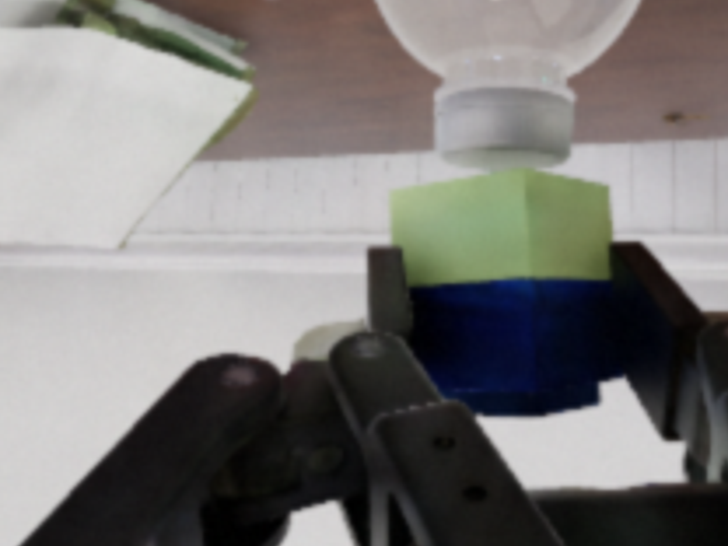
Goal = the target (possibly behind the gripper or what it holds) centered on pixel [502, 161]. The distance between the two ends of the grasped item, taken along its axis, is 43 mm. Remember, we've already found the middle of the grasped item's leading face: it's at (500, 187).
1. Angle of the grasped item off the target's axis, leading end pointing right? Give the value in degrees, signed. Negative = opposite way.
-4.2
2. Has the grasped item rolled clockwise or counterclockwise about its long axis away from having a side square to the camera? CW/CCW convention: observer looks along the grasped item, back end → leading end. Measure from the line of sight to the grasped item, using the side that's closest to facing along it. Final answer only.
counterclockwise
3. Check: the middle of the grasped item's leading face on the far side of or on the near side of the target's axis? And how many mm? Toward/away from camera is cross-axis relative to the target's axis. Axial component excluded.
Unclear from this view: probably between 7.0 mm to the near side and 10.0 mm to the far side. I'd look again from closer, or from another side.
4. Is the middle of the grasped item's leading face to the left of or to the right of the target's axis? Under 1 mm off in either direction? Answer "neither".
neither
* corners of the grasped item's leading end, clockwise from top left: (387, 190), (523, 166), (610, 184), (482, 203)
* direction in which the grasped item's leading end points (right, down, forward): [-0.04, -0.99, 0.15]
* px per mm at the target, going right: 4.9
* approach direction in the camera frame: [0.04, -0.99, 0.15]
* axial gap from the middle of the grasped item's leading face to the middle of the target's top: 6.2 mm
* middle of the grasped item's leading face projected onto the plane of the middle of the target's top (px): (500, 156)
